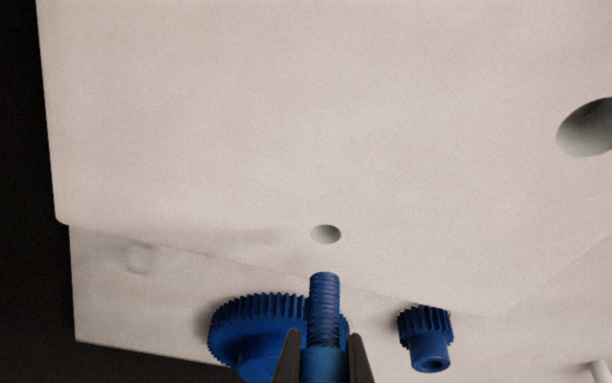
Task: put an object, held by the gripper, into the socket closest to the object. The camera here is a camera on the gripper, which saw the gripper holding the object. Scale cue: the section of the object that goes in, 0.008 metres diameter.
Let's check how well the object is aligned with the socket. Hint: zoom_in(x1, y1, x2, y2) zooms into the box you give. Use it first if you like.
zoom_in(220, 163, 440, 383)
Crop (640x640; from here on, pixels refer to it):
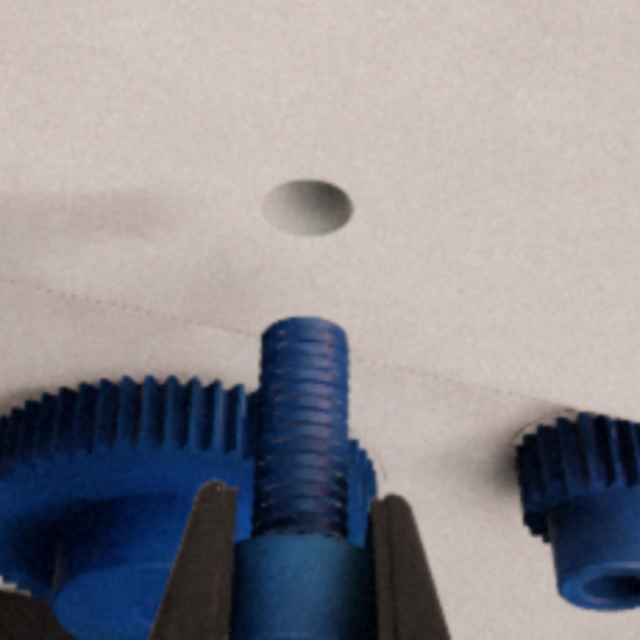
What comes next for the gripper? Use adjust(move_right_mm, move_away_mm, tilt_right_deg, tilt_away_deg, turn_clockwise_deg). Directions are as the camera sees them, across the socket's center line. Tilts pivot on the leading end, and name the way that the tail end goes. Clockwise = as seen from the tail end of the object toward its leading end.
adjust(0.0, 1.8, 1, -4, 0)
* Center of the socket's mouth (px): (306, 210)
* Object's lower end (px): (305, 338)
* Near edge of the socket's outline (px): (306, 180)
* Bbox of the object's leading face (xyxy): [261, 316, 349, 360]
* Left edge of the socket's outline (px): (261, 209)
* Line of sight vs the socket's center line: 51°
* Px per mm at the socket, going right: 10.0
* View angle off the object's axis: 61°
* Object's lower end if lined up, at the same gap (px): (305, 350)
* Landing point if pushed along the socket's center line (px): (306, 198)
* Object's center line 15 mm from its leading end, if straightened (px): (304, 494)
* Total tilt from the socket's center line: 4°
